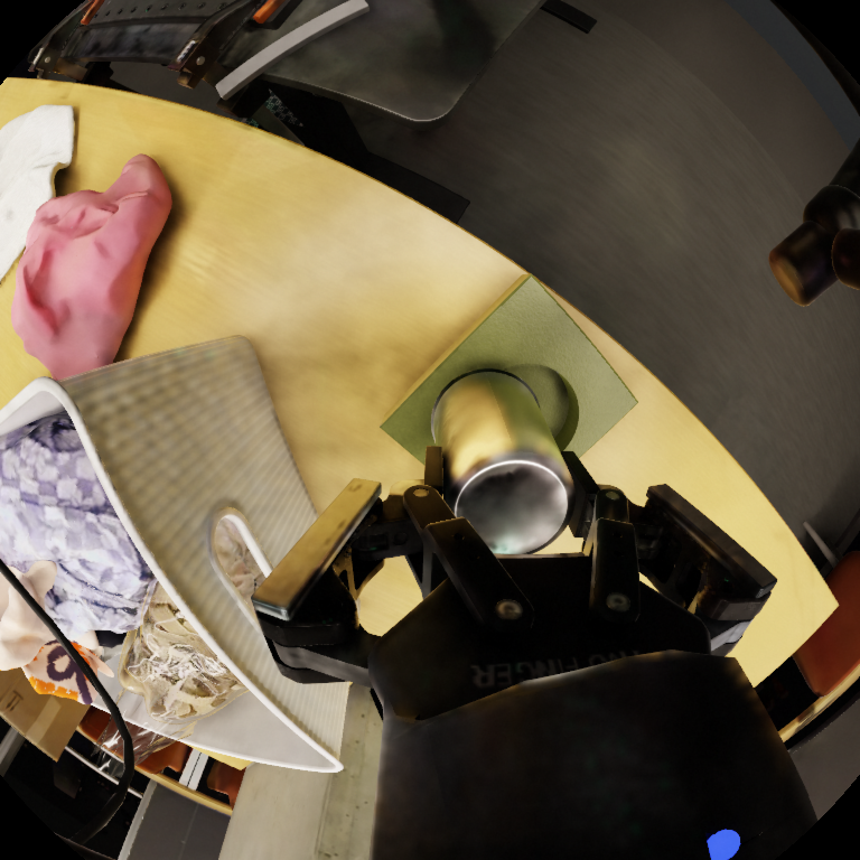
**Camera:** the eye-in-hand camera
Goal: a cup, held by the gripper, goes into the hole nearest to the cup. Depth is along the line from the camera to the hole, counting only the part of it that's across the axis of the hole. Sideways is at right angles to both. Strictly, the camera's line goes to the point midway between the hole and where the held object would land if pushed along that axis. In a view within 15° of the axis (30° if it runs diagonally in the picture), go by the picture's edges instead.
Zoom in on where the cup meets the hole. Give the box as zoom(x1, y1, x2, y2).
zoom(310, 180, 680, 550)
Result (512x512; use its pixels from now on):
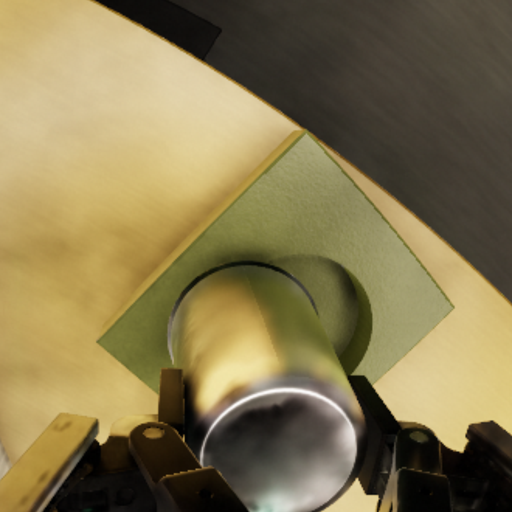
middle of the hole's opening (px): [299, 330]
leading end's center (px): [244, 335]
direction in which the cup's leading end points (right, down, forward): [0.03, -0.38, 0.92]
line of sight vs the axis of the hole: 23 deg
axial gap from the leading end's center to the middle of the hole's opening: 13 mm
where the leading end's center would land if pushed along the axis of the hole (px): [241, 325]
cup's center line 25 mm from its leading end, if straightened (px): [251, 358]
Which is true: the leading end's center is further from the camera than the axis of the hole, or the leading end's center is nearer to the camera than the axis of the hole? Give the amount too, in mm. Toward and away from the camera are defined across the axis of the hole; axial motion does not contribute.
nearer, 14 mm
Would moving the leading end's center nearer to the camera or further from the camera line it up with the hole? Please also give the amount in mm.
further, 14 mm
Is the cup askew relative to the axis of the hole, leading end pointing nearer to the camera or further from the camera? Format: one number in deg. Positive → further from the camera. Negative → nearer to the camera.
-1
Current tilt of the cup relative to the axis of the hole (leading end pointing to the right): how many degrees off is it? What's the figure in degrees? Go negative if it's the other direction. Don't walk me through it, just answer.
1
